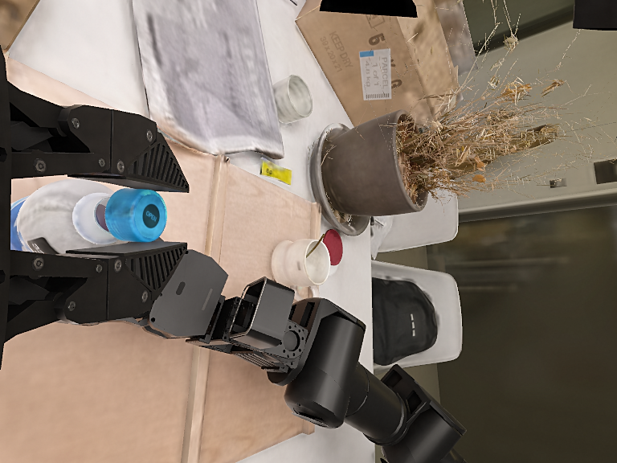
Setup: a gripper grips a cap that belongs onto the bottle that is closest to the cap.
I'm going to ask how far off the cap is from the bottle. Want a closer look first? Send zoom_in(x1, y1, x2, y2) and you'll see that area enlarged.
zoom_in(70, 150, 180, 260)
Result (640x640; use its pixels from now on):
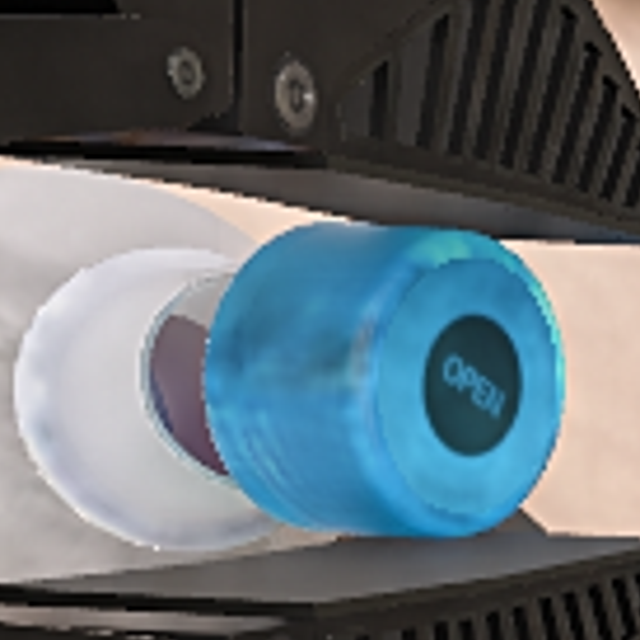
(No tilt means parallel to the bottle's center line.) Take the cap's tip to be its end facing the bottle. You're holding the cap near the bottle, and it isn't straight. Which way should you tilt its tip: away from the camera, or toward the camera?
away
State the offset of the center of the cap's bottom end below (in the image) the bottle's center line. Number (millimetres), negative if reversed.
1.4
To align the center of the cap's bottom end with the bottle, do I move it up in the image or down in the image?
Up
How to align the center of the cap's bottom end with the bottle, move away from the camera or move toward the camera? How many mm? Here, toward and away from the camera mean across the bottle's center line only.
Away, 1.3 mm
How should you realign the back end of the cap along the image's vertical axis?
Tilt it up
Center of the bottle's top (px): (260, 381)
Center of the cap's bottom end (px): (329, 376)
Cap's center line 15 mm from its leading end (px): (456, 384)
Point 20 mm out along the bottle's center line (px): (357, 354)
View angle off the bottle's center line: 26 degrees
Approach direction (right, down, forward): [-0.81, 0.10, 0.57]
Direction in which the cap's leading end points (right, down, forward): [-0.97, -0.06, 0.24]
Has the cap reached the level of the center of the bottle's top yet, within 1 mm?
No
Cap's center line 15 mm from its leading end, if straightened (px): (407, 356)
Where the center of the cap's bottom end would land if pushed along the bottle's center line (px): (253, 396)
